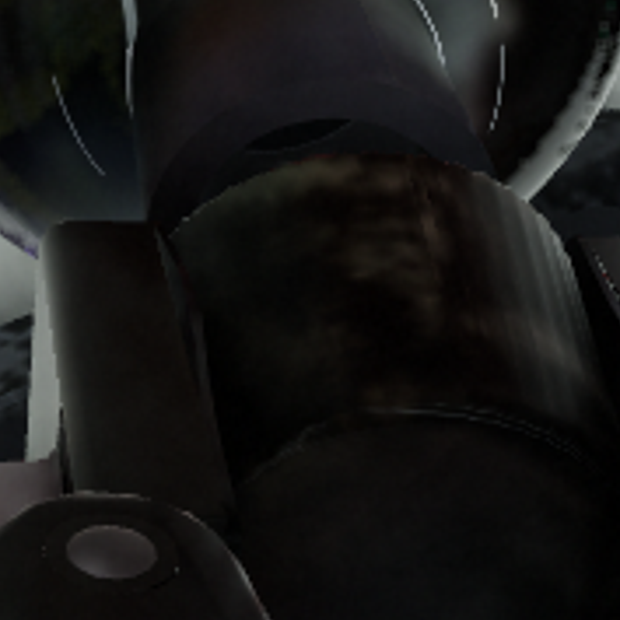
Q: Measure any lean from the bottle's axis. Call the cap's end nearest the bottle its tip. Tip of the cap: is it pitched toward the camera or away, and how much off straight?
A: Toward, 9°
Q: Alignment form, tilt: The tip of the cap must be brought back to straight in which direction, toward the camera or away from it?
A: The tip must be brought back 9° away from the camera.
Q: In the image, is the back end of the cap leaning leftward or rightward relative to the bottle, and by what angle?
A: Leftward, 2°
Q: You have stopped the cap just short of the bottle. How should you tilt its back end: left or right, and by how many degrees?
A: Right, 2°
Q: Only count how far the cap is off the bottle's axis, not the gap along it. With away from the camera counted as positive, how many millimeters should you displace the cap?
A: -2.6 mm
